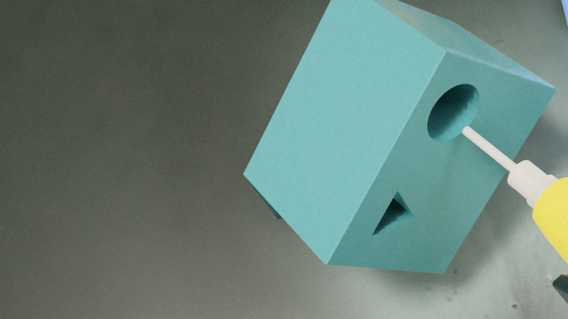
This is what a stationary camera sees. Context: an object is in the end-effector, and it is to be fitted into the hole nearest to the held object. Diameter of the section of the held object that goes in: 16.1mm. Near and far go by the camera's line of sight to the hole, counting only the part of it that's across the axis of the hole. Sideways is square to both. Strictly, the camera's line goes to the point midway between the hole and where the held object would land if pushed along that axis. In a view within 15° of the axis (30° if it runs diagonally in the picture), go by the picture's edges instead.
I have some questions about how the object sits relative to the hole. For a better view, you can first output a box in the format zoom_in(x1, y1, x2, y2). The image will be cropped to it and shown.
zoom_in(328, 10, 568, 250)
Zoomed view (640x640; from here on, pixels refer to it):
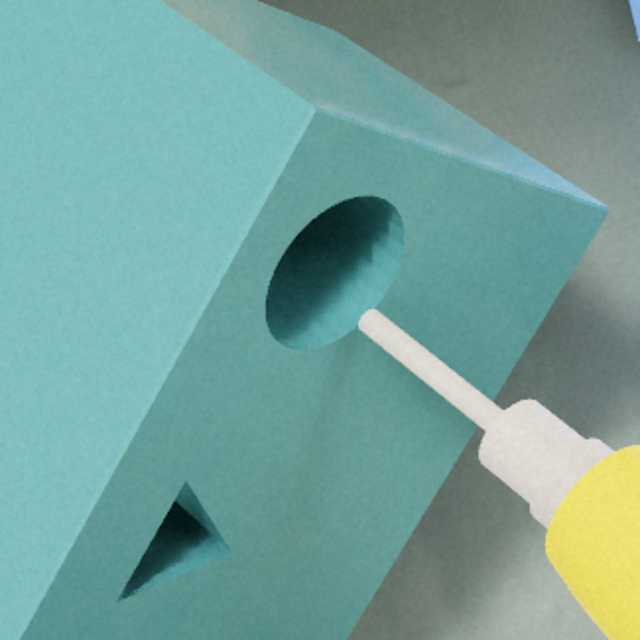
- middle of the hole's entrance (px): (335, 274)
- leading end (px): (368, 319)
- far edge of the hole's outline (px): (376, 305)
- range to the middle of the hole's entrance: 28.1 cm
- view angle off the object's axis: 57.1 degrees
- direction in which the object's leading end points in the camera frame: [-0.53, -0.55, 0.64]
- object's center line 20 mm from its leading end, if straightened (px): (484, 408)
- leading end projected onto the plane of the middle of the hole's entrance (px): (356, 310)
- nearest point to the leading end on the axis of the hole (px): (347, 283)
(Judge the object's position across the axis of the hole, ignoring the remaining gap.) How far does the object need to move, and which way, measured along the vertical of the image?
1.9 mm toward the top
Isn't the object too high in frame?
No
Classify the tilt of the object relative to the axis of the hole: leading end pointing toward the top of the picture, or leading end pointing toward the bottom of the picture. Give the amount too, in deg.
1.1 degrees up
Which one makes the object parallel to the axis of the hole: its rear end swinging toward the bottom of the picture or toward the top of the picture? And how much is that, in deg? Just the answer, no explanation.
1.1 degrees up
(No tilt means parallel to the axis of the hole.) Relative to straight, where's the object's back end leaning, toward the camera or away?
It's leaning away from the camera.
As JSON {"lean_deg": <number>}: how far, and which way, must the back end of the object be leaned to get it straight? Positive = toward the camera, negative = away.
{"lean_deg": 2.5}
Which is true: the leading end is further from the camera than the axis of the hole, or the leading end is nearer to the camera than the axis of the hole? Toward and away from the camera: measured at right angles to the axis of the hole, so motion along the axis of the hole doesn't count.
further
